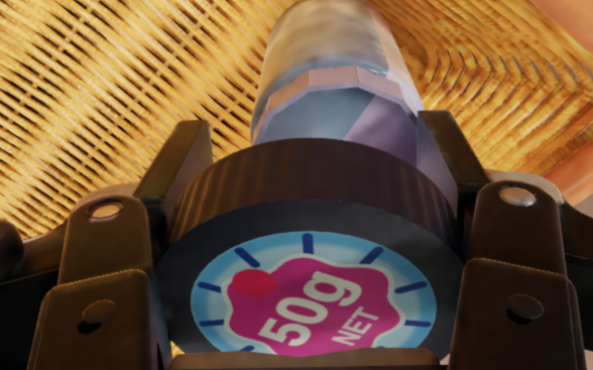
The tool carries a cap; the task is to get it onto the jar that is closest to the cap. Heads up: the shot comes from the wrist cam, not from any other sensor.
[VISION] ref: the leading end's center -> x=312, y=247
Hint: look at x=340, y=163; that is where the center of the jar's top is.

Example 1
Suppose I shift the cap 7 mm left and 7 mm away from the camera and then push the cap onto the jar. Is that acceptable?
No. That move goes the wrong way. Swing the cap's back end 7.4° toward the camera, pivoting on its leading end. Move the cap 7 mm right and 7 mm away from the camera. Then guide it straight on.
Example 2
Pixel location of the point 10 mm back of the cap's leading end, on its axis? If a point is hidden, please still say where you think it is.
x=311, y=295
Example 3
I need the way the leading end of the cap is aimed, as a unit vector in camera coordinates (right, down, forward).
[0.04, -0.56, 0.82]
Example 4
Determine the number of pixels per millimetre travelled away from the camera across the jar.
3.3
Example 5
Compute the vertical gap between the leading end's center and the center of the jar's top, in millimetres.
37 mm
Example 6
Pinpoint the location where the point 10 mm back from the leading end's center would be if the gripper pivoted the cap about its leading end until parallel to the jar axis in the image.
x=312, y=290
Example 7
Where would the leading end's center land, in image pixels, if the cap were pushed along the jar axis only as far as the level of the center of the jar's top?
x=312, y=142
